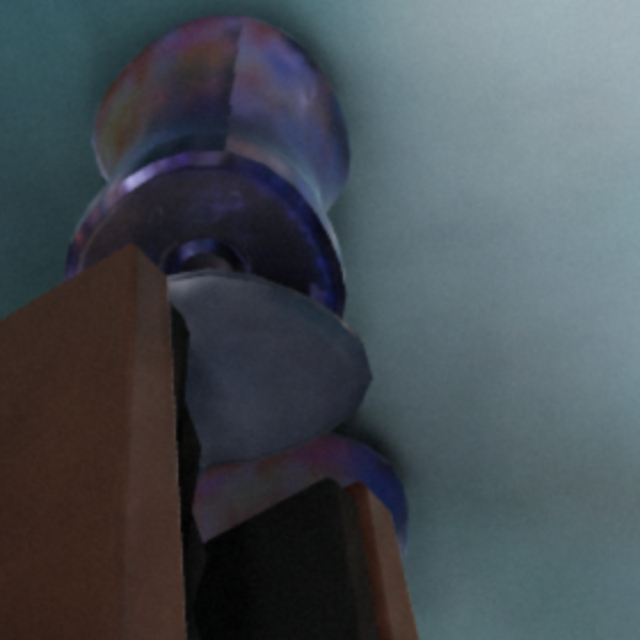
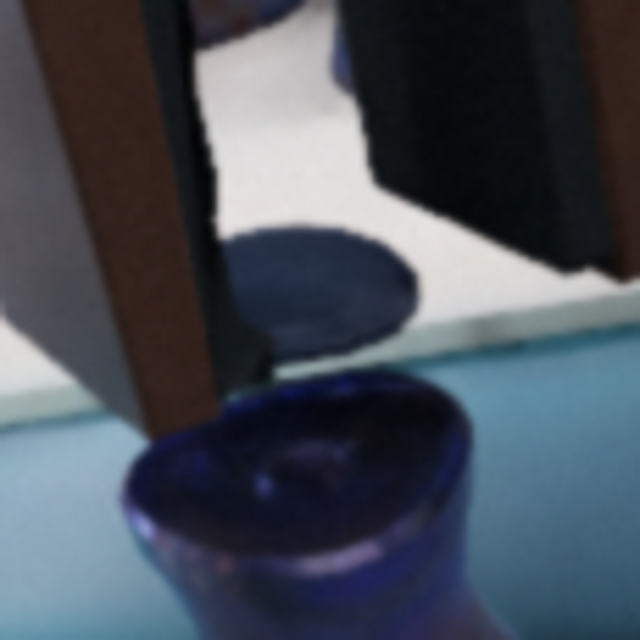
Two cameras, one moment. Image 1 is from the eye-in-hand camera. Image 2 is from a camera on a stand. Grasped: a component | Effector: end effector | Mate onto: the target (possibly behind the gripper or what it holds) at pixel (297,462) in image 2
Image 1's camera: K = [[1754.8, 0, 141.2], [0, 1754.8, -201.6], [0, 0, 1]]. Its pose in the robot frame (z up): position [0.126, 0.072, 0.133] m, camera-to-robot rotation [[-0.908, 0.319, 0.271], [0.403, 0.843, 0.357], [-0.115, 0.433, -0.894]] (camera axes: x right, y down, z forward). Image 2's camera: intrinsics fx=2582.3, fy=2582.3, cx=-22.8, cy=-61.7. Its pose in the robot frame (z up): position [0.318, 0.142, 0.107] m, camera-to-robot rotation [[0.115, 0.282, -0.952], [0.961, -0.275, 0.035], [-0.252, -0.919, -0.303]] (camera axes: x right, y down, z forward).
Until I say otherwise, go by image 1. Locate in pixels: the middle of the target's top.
[205, 277]

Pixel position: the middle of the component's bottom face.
[231, 365]

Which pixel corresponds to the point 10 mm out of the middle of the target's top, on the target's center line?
[194, 365]

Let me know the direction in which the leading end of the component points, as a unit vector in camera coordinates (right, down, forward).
[0.03, -0.49, 0.87]

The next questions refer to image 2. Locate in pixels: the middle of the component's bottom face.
[268, 306]

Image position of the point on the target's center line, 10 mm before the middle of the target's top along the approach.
[262, 325]

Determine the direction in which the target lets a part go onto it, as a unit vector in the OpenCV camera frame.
[0.25, 0.92, 0.30]

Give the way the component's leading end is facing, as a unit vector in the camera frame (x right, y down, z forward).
[0.17, 0.95, 0.25]

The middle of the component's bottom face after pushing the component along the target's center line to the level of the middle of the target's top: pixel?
[301, 438]

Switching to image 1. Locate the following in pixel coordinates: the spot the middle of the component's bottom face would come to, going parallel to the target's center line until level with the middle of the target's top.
[240, 277]

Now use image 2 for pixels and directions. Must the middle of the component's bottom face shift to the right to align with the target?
no

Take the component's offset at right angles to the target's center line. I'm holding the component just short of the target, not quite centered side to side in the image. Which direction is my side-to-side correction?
Leftward.

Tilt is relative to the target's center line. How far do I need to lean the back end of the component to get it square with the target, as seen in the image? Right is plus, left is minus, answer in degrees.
-5°

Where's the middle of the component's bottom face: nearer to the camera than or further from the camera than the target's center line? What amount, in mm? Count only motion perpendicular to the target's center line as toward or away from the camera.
2.7 mm further

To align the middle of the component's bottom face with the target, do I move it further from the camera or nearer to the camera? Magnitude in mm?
2.7 mm nearer

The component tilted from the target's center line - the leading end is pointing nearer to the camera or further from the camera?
nearer

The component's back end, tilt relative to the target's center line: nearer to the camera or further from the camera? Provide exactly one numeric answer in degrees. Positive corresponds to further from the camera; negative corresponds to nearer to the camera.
4

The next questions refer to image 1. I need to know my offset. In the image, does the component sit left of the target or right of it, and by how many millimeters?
Right of it, 2.8 mm

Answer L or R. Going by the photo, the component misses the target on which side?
R

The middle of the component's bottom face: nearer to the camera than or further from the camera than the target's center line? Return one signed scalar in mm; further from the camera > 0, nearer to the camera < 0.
-0.4
